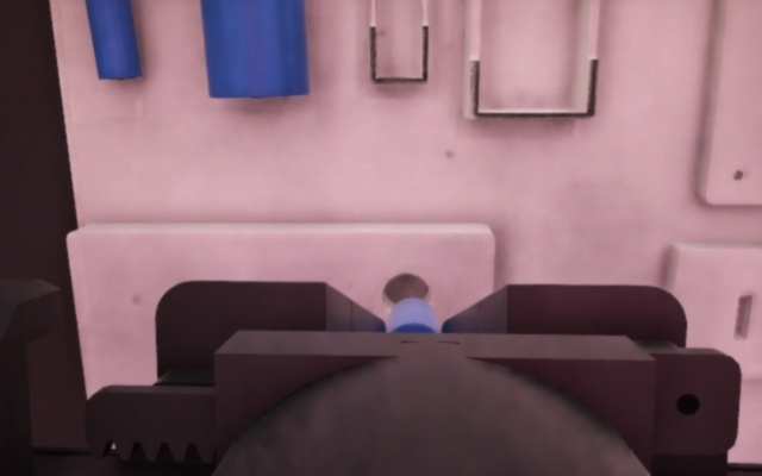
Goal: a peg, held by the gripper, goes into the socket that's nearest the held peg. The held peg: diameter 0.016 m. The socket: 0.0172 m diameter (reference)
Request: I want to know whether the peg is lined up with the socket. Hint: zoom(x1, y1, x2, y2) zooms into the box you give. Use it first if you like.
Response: zoom(360, 260, 480, 380)
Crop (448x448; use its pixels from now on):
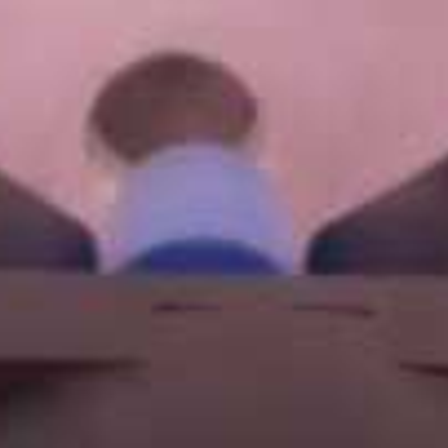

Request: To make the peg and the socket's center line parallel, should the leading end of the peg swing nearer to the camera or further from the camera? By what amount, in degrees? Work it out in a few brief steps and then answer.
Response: If it were straight, the peg would be seen about 22° from end-on
It's seen about 9° from end-on
Its tail end leans 22 - 9 = 13° nearer to the camera, so its leading end points further from the camera
Answer: 13° nearer

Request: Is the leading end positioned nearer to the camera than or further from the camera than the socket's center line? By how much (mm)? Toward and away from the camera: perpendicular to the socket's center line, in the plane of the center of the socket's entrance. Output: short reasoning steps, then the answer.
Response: Leading end at [198, 233], socket at [175, 140]
Gap along the axis ≈ 19.9 mm
Pushed straight in, it lands at [193, 155]
Its miss has a component of 15.6 px further from the camera
Scale that way ≈ 9.95 px/mm
Offset = 15.6 / 9.95 = 1.6 mm
Answer: 1.6 mm further
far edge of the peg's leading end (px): [202, 324]
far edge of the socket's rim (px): [179, 226]
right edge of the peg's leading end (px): [289, 229]
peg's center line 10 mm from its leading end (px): [198, 253]
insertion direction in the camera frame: [0.03, -0.25, 0.97]
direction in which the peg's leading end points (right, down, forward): [0.04, -0.03, 1.00]
